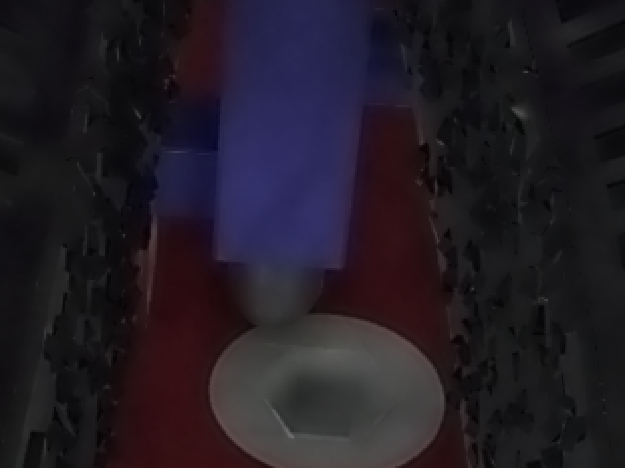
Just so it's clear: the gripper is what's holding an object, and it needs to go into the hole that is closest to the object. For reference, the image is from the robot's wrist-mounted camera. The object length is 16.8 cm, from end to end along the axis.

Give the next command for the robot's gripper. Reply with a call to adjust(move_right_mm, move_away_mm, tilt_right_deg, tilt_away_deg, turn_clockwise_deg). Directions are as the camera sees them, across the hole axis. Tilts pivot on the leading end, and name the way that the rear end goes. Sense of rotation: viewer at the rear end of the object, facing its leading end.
adjust(4.0, -4.3, 0, 5, 0)
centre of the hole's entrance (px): (327, 397)
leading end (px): (273, 307)
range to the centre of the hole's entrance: 15.5 cm
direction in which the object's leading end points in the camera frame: [-0.06, 0.68, 0.73]
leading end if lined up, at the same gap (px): (331, 359)
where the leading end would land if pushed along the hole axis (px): (270, 345)
